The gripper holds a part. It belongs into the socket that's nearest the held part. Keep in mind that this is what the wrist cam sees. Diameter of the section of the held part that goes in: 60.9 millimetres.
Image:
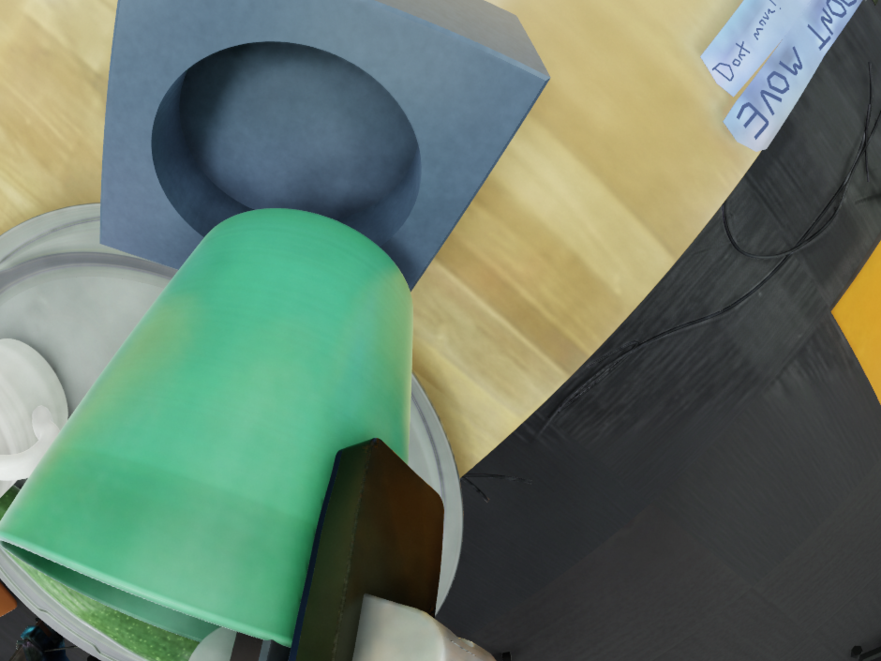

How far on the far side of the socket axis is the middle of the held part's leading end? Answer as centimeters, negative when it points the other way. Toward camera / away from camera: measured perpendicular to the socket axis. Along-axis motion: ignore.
3.13

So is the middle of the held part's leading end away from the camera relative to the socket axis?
yes

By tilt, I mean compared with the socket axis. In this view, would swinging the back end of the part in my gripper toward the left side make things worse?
Yes

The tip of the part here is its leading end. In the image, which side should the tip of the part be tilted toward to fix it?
Left
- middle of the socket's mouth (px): [281, 171]
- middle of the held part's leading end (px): [301, 294]
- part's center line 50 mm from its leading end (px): [239, 470]
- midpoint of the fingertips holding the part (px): [363, 490]
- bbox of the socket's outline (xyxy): [152, 42, 420, 269]
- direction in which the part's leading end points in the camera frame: [0.21, -0.67, 0.71]
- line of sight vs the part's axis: 49°
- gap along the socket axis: 0.64 cm
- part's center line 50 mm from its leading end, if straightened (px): [265, 477]
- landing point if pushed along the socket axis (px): [305, 276]
